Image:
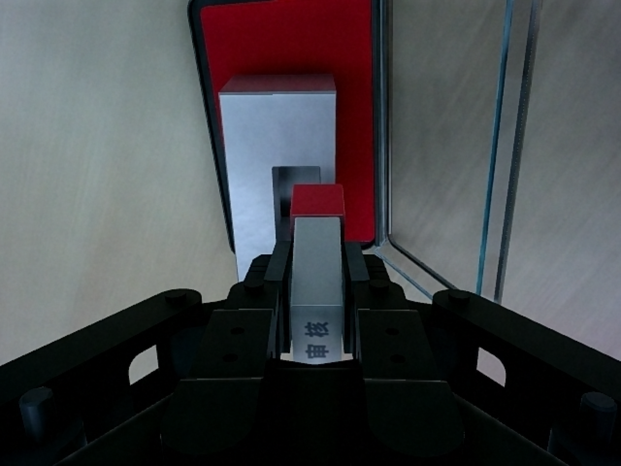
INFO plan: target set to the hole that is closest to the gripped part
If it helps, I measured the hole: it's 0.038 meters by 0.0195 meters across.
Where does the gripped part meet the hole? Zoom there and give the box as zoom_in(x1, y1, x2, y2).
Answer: zoom_in(190, 130, 450, 390)
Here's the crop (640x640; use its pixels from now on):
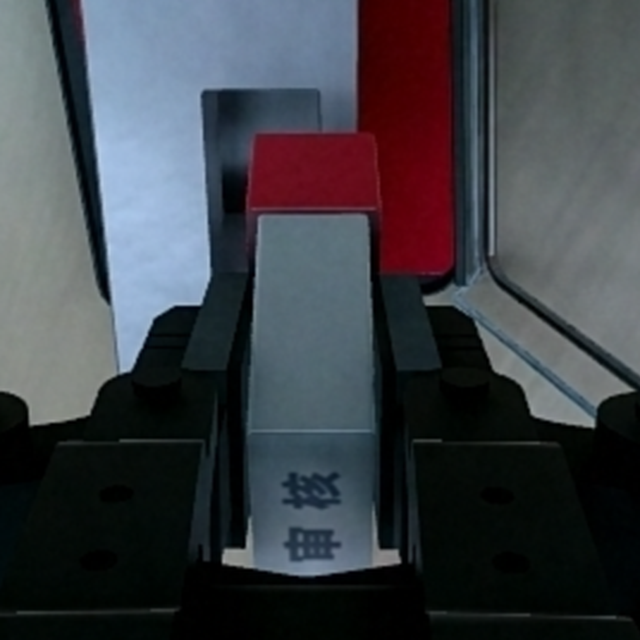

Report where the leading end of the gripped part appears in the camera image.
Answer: [314, 235]

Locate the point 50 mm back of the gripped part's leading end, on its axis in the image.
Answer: [313, 456]

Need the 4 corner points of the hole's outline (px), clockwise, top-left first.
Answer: [200, 89], [320, 88], [321, 291], [211, 293]

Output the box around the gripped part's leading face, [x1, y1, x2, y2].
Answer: [252, 131, 375, 327]

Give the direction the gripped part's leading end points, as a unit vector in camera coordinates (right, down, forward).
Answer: [0.02, -0.55, 0.83]

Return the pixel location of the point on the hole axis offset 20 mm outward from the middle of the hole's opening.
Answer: [259, 250]

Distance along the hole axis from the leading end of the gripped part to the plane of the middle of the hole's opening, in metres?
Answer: 0.0142 m

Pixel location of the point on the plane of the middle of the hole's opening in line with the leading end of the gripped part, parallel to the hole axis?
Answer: [314, 197]

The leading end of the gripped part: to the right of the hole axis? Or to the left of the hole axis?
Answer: Right

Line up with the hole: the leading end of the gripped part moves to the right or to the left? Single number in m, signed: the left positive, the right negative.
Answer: 0.0086

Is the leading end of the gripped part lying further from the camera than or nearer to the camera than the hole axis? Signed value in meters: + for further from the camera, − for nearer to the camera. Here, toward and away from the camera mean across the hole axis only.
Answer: 0.0001

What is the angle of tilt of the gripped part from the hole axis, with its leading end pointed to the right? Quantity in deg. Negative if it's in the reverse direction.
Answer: 1

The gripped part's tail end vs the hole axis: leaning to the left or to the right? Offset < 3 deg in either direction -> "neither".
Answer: neither

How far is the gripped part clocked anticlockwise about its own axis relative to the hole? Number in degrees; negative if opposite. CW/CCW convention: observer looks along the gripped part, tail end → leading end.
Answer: 0

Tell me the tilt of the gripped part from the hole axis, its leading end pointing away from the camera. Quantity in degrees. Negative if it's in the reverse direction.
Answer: -6

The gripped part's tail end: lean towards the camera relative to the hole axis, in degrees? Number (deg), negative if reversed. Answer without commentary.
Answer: -6
